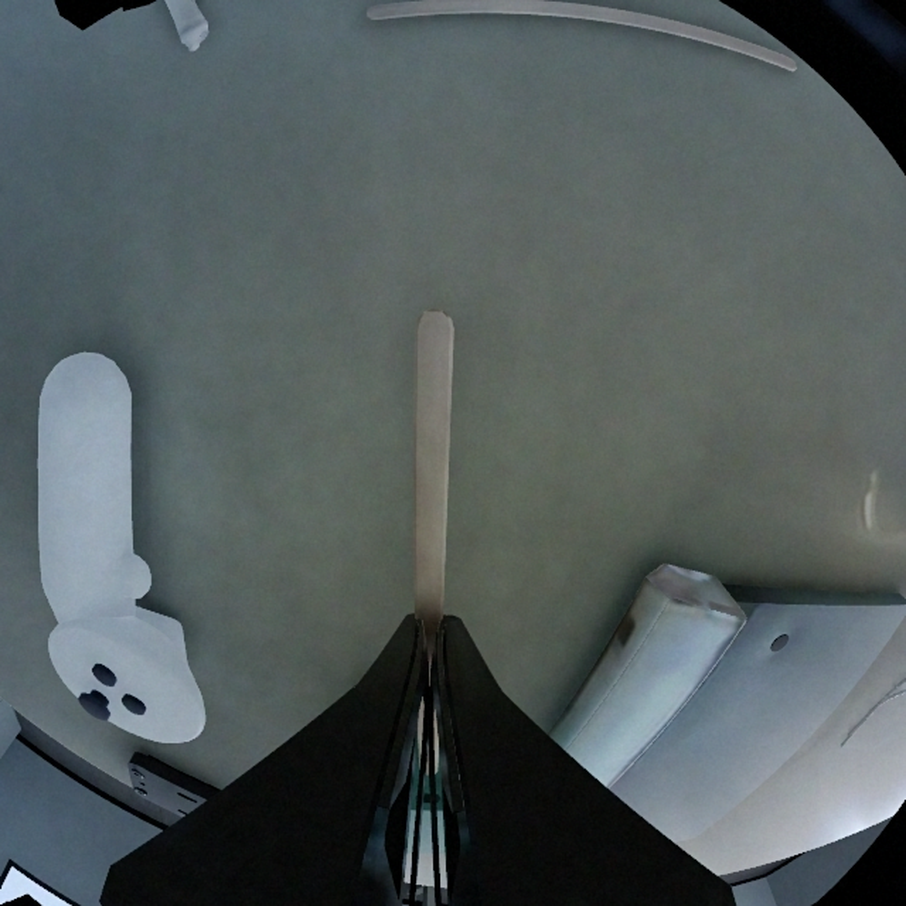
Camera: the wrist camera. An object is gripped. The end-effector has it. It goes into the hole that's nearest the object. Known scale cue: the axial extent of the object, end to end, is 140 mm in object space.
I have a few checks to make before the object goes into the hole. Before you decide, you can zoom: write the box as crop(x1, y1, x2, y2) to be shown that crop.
crop(340, 690, 490, 840)
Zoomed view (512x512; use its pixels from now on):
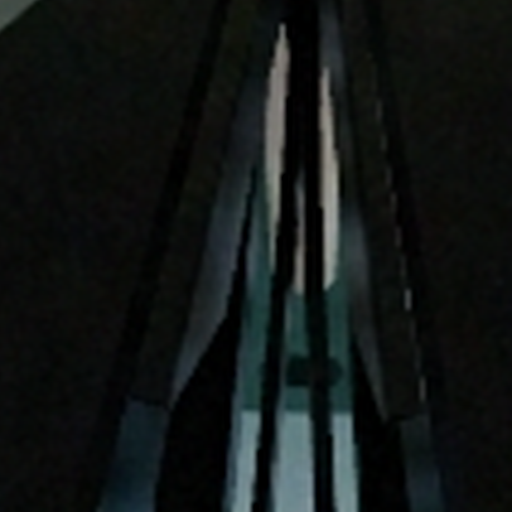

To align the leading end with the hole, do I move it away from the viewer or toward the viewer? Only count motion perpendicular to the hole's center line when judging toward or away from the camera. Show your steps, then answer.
Leading end at (303, 288), hole at (300, 371)
Gap along the axis ≈ 9.1 mm
Pushed straight in, it lands at (302, 328)
Its miss has a component of 42.3 px away from the viewer
Scale that way ≈ 8.15 px/mm
Offset = 42.3 / 8.15 = 5.2 mm
Answer: toward

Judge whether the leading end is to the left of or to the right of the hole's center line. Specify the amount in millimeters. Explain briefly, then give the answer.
Leading end at (303, 288), hole at (300, 371)
Gap along the axis ≈ 9.1 mm
Pushed straight in, it lands at (302, 328)
Its miss has a component of 1.5 px to the right
Scale that way ≈ 10.05 px/mm
Offset = 1.5 / 10.05 = 0.1 mm
Answer: 0.1 mm right

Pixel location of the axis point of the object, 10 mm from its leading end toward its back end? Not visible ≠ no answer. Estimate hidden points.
(303, 245)

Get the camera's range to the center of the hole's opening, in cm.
16.9 cm

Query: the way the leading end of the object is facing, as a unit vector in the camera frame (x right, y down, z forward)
[-0.04, 0.91, 0.41]

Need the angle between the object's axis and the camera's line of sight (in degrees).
25

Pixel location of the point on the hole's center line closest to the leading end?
(301, 332)

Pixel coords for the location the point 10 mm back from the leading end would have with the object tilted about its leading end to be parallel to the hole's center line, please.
(303, 239)
